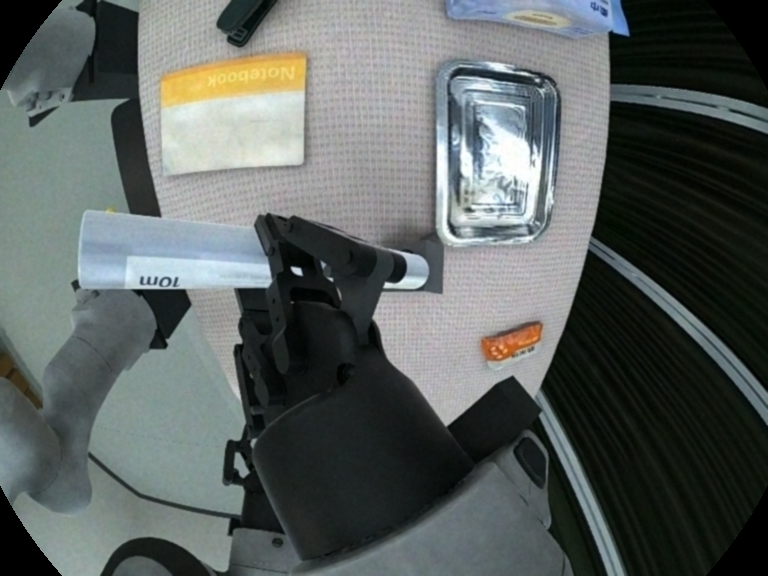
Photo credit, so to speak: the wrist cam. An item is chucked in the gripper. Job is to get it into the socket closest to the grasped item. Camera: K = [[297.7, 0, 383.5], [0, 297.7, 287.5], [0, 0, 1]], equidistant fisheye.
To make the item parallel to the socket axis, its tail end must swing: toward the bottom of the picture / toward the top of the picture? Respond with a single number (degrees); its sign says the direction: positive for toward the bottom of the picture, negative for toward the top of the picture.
-4
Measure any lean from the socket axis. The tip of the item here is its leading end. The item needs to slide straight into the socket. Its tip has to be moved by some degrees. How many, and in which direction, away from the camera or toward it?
8 degrees, toward the camera.
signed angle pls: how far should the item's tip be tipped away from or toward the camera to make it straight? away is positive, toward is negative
-8°
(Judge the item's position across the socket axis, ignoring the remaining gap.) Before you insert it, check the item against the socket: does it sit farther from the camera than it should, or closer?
Closer
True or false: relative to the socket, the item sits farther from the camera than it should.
False
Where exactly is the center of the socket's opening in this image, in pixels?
[404, 265]
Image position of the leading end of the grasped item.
[414, 271]
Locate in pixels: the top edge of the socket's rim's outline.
[408, 249]
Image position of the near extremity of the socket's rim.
[417, 268]
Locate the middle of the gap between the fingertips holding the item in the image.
[259, 255]
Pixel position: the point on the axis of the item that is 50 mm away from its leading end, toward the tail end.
[388, 269]
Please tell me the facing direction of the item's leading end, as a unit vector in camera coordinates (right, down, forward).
[0.59, 0.00, 0.81]
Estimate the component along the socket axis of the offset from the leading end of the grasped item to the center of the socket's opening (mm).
9.4 mm
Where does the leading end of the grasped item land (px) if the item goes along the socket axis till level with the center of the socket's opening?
[419, 272]
